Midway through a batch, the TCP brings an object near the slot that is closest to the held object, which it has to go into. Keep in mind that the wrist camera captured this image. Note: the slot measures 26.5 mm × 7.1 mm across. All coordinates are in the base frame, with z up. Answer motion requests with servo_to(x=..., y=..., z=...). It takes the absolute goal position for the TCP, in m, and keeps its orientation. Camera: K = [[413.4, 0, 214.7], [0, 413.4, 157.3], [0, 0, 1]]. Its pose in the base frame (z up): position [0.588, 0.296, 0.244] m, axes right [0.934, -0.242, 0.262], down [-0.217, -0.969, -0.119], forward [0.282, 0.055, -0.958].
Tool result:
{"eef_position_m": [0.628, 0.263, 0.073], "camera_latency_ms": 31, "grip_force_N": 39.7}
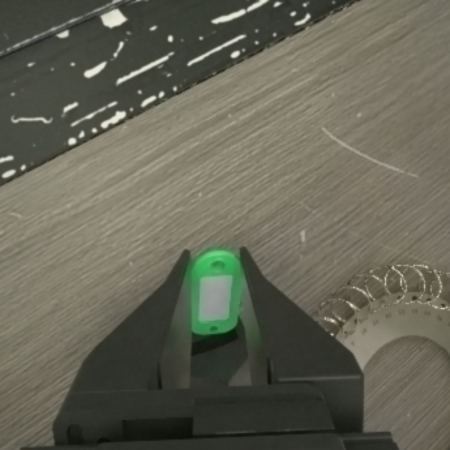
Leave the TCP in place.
servo_to(x=0.628, y=0.263, z=0.073)
